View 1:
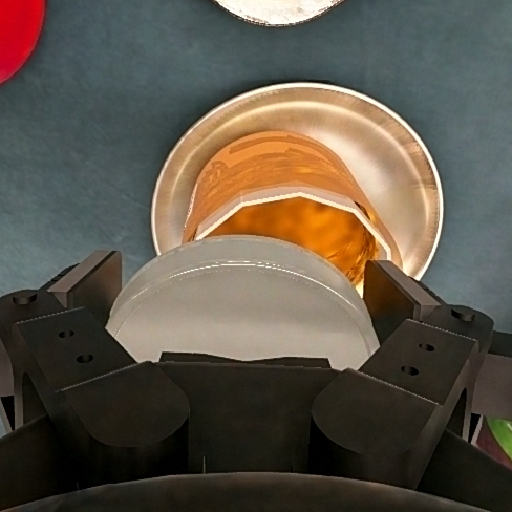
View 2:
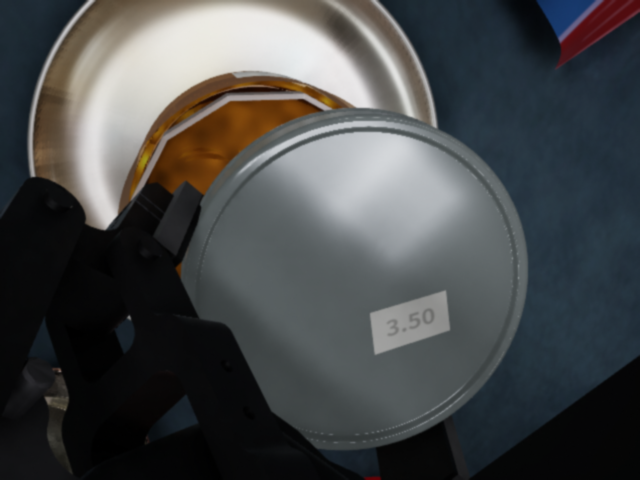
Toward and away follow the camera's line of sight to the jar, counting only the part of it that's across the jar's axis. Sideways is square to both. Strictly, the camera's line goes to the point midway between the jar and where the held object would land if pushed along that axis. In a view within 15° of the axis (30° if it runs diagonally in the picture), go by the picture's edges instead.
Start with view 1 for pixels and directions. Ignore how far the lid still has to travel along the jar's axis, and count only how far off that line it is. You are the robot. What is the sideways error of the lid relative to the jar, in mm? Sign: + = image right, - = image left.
-18.0 mm

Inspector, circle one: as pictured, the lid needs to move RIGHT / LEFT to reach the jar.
Right

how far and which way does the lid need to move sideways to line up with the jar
18.0 mm right

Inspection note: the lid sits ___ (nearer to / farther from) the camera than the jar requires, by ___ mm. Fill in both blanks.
Farther from, 5.4 mm

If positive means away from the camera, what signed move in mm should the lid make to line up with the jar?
-5.4 mm
